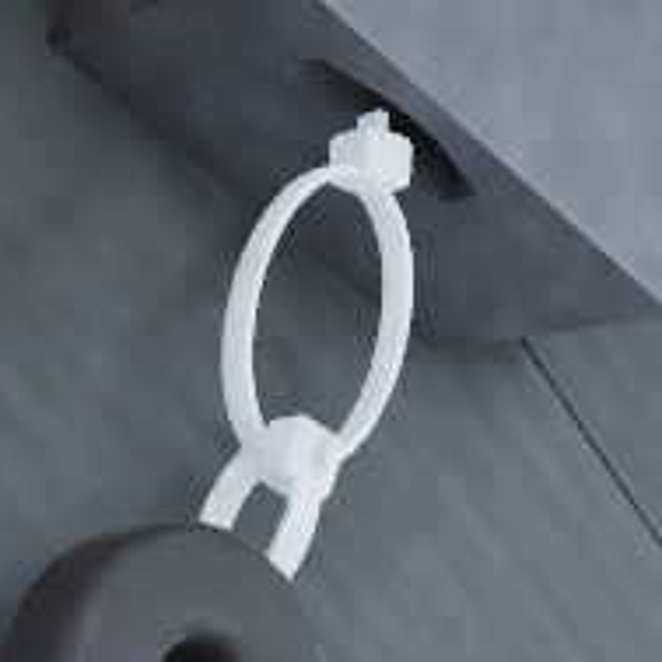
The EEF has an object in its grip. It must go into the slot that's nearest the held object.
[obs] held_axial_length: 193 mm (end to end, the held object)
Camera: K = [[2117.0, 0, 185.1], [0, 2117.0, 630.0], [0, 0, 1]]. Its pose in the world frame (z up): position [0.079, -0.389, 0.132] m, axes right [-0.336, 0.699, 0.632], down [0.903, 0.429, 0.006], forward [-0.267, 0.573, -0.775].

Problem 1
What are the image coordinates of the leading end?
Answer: (384, 122)

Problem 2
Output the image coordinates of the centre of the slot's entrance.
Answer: (382, 133)

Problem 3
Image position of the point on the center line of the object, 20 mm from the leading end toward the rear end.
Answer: (305, 359)

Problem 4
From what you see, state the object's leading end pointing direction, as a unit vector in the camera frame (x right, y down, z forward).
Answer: [0.31, -0.90, 0.30]

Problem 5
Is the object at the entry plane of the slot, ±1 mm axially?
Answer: yes

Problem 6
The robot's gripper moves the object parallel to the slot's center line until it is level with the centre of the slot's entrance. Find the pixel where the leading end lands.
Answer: (384, 121)

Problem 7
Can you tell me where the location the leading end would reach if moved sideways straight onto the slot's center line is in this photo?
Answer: (381, 134)

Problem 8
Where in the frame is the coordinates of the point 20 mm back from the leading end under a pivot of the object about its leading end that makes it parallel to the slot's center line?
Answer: (296, 360)

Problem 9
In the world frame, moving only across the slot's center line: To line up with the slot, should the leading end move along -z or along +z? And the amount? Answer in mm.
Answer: 1 mm -z

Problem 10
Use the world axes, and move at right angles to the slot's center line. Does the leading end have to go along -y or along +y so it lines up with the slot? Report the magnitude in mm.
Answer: 1 mm +y

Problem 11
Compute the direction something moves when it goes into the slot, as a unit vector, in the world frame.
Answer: [-1.00, 0.00, 0.00]

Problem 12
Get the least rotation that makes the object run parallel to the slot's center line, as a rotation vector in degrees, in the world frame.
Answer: [0, 2, 0]

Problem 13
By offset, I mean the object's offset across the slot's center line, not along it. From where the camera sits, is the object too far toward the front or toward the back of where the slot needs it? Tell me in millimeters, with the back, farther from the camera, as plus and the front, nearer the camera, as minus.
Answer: -2 mm

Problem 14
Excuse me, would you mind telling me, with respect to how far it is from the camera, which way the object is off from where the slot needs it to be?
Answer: Too near the camera

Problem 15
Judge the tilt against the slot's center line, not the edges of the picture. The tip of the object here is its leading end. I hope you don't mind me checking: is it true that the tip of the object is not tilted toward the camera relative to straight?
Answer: Yes

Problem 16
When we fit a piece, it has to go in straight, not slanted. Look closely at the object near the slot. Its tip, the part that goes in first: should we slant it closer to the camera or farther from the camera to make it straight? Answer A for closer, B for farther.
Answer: A
